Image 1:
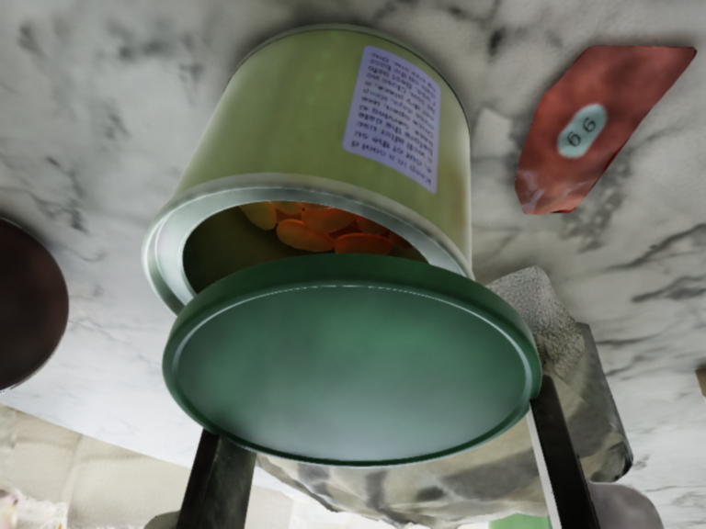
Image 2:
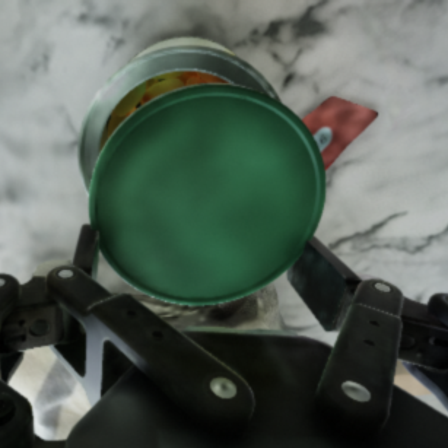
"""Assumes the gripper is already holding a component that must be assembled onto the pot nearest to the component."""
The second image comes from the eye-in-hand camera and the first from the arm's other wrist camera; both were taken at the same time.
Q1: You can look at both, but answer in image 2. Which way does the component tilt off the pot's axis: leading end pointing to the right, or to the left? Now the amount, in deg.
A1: left, 8°

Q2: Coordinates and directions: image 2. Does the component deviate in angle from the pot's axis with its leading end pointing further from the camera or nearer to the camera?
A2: further

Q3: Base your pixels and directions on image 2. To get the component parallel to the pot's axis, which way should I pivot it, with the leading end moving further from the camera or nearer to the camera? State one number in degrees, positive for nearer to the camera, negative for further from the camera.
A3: 3

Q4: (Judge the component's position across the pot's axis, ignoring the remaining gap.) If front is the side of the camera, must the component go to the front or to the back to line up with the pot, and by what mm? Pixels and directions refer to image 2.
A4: To the front, 12.6 mm.

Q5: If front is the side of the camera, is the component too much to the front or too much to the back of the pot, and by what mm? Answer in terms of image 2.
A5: Too much to the back, 12.6 mm.
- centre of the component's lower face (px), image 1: (351, 376)
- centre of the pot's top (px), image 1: (307, 305)
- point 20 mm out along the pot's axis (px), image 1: (291, 377)
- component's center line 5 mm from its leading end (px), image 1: (351, 394)
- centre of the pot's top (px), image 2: (179, 162)
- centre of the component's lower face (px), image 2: (203, 204)
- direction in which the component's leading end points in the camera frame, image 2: [-0.02, -0.46, 0.89]
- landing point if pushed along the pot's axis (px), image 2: (201, 188)
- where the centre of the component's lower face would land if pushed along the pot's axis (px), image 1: (358, 325)

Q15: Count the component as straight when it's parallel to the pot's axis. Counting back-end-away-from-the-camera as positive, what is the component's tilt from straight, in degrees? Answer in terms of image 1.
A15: -7 degrees
